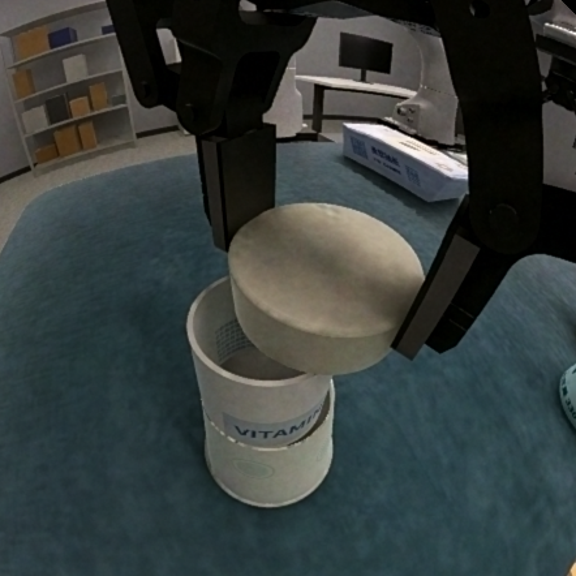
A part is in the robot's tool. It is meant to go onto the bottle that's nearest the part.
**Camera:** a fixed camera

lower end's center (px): (320, 300)
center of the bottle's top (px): (266, 317)
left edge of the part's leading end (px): (236, 290)
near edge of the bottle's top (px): (252, 385)
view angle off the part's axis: 44 deg
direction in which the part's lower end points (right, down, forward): [0.05, 0.57, 0.82]
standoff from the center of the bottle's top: 3.0 mm
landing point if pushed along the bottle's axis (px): (319, 307)
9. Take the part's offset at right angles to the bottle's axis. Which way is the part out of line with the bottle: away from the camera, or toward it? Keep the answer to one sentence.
It is out of line away from the camera.
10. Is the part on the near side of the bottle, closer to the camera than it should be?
No
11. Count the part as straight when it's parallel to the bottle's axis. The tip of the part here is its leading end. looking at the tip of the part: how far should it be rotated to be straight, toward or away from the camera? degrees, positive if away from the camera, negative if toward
-4°
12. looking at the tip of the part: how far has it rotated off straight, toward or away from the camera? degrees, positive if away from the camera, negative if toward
+4°
